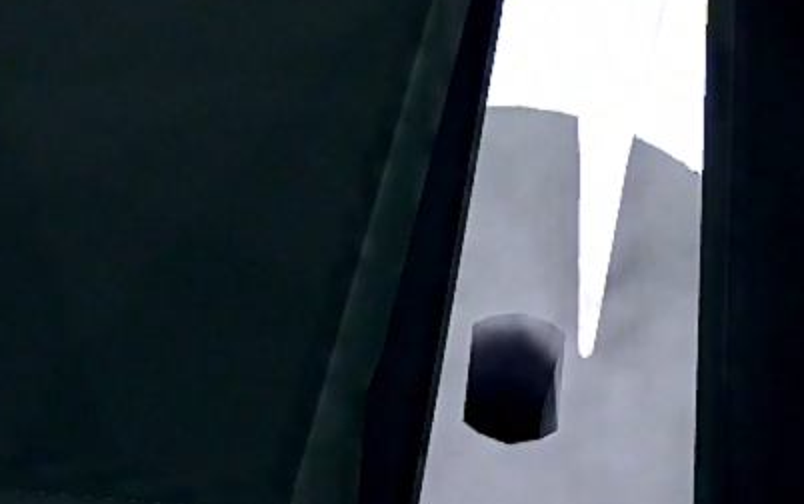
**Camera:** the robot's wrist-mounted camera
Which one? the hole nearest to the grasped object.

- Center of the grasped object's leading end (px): (587, 323)
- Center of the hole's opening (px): (514, 377)
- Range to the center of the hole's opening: 15.9 cm
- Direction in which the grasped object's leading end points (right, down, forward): [-0.15, 0.57, 0.81]
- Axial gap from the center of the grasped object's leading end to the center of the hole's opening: 0.9 mm
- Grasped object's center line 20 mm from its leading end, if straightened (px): (623, 215)
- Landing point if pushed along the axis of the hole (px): (585, 328)
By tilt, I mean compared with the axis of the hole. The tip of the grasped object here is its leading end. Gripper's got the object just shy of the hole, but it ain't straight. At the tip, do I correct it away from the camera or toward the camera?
Away
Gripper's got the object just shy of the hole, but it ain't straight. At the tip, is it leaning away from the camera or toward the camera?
Toward
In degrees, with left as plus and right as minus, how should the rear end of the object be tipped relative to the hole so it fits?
-7°
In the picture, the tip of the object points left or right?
right
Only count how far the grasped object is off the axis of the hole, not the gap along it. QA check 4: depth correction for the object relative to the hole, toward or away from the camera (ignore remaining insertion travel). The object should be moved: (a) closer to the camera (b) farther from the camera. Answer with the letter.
a
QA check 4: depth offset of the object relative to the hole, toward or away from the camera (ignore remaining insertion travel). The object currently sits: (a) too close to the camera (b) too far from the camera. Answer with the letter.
b
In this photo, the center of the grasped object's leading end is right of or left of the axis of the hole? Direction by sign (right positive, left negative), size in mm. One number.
3.9
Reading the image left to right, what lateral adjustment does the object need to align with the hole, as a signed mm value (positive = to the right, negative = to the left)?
-3.9 mm
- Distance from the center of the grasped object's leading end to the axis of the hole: 6.5 mm
